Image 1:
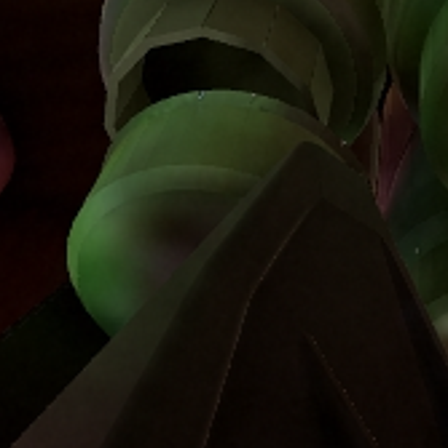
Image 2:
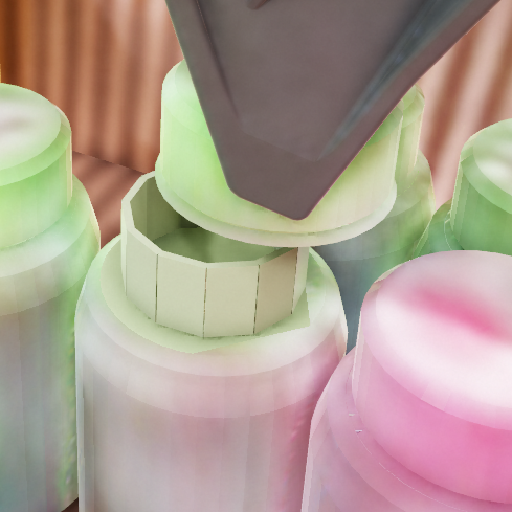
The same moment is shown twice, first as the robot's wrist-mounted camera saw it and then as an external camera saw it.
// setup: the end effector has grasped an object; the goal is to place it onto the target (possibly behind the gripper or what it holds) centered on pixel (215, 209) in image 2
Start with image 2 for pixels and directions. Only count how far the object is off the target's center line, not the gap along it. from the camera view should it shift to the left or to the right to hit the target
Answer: to the left
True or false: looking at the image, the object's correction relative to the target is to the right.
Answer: False
